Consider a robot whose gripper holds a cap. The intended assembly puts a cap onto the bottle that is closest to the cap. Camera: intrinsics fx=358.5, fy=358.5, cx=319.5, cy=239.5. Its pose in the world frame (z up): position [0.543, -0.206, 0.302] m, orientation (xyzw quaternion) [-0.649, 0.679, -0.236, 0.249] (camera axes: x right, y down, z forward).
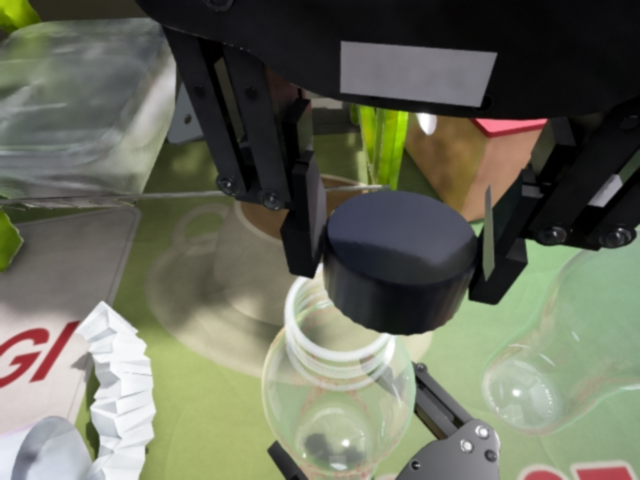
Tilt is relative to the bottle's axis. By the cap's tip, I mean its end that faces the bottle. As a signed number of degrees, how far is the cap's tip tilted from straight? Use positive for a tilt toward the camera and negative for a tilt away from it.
+10°
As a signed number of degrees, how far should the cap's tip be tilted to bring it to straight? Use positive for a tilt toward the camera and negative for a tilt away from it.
-10°
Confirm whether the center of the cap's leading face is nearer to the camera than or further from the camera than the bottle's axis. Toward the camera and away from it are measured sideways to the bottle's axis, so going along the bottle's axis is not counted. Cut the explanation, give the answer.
Further
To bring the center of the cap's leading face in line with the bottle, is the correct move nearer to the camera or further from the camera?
Nearer
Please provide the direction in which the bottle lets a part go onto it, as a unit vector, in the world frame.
[0.00, 0.00, -1.00]
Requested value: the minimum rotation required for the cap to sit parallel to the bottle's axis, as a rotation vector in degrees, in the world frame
[-2, -9, 0]
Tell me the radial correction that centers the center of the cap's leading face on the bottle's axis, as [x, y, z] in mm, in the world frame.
[-5.0, 15.1, 0.0]
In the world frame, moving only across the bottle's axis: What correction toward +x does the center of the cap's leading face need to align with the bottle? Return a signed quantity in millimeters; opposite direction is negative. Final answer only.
-5.0
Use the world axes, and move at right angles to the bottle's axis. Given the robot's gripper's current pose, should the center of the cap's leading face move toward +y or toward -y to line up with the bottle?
+y
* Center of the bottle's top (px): (340, 303)
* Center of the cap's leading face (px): (391, 277)
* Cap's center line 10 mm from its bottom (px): (396, 252)
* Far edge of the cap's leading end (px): (393, 234)
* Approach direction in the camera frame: [0.03, 0.64, 0.76]
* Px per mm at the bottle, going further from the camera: 3.0
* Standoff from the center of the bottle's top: 5.3 mm
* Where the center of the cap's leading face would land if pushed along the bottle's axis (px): (389, 287)
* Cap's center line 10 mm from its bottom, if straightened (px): (395, 256)
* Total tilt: 10°
